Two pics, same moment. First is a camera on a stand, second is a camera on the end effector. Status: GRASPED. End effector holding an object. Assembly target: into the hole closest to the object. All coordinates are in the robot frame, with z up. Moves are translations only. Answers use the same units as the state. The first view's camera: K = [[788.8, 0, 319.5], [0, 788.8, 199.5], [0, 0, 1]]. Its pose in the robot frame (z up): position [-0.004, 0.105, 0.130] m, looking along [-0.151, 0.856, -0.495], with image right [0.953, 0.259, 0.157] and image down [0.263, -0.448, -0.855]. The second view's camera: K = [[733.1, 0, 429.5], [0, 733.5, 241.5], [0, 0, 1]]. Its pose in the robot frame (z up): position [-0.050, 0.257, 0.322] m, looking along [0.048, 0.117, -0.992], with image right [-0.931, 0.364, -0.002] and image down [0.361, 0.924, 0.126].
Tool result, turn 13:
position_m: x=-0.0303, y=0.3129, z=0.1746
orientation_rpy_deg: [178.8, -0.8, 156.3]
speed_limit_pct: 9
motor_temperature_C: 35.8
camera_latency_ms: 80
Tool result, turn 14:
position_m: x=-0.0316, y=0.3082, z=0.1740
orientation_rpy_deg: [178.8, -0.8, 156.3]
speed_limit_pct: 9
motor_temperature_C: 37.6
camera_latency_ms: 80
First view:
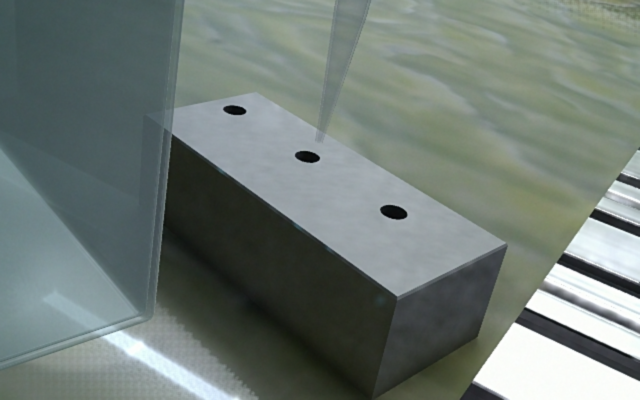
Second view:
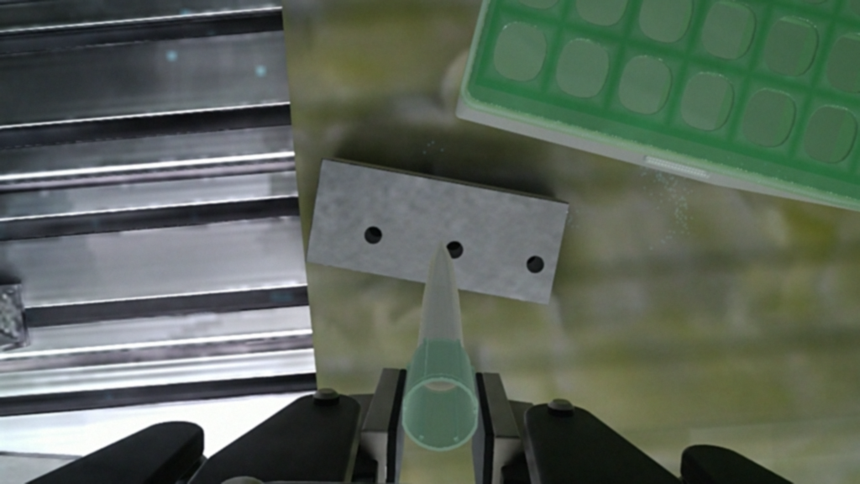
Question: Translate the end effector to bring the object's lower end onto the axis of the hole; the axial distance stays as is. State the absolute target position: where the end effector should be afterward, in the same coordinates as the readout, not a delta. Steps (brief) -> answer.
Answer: Now at x=-0.0316, y=0.3082, z=0.1740
Move by x=-0.0035, y=0.0056, z=0.0000
x: -0.0316 - 0.0035 = -0.0351
y: 0.3082 + 0.0056 = 0.3138
z: 0.1740 + 0.0000 = 0.1740
Final answer: x=-0.0351, y=0.3138, z=0.1740
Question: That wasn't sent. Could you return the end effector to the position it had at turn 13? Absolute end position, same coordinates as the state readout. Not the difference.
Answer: x=-0.0303, y=0.3129, z=0.1746
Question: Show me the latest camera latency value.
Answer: 80 ms
